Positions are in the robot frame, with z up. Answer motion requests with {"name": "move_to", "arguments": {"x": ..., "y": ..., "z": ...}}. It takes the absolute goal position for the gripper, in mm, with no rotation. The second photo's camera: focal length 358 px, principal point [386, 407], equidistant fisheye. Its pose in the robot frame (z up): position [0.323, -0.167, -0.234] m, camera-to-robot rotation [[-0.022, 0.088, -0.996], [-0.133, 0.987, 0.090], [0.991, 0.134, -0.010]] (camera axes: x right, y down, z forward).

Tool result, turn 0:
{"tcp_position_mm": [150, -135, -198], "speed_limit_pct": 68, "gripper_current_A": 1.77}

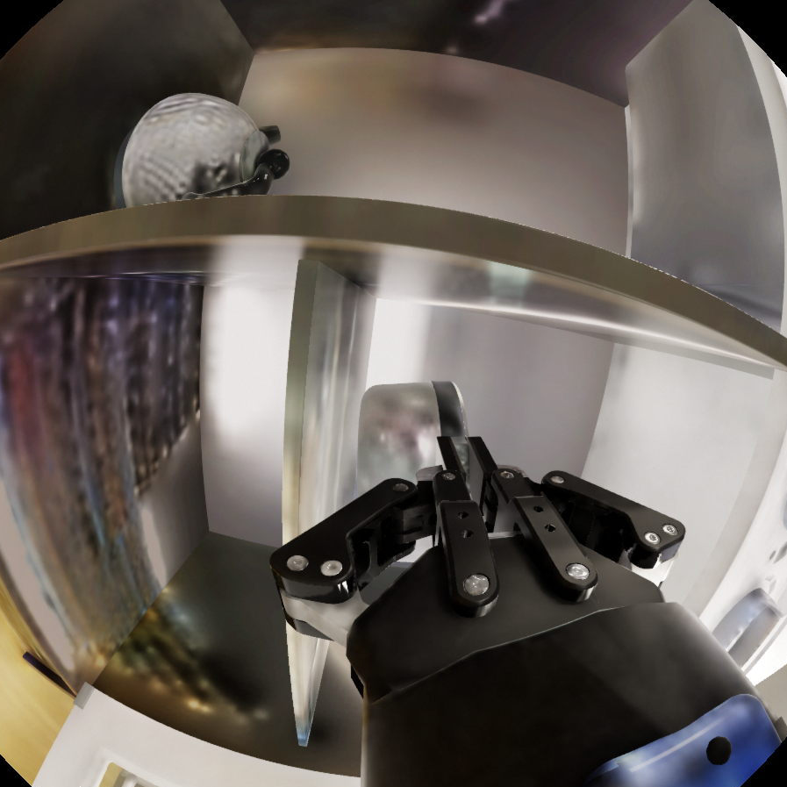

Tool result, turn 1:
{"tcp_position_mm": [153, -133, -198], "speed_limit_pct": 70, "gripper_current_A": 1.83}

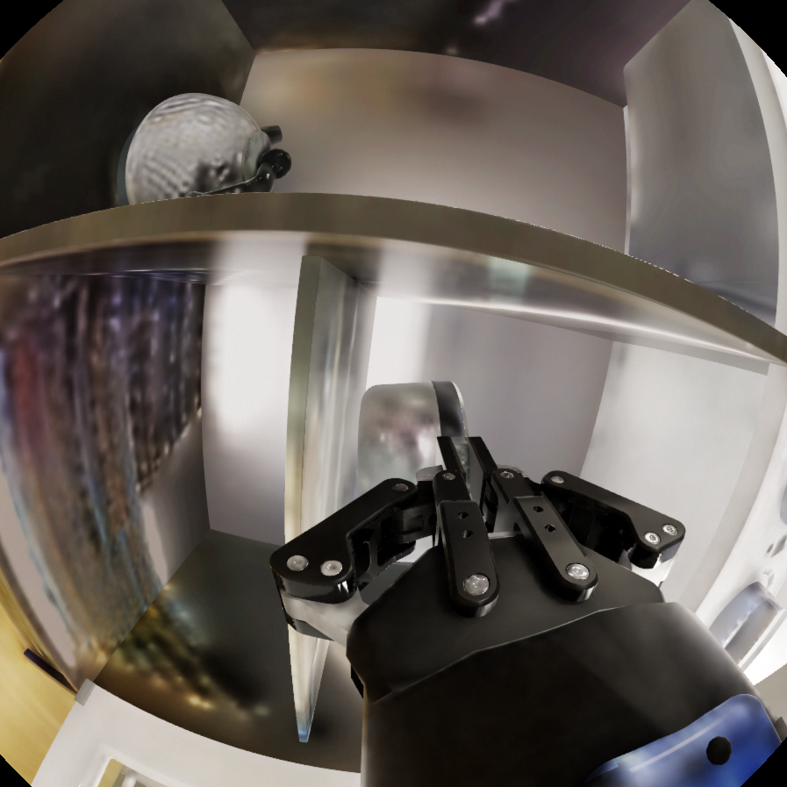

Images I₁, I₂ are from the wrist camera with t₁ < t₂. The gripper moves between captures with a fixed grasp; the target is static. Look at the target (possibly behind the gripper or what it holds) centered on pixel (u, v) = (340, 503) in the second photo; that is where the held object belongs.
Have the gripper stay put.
{"name": "move_to", "arguments": {"x": 153, "y": -133, "z": -198}}
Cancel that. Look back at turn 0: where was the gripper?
[150, -135, -198]
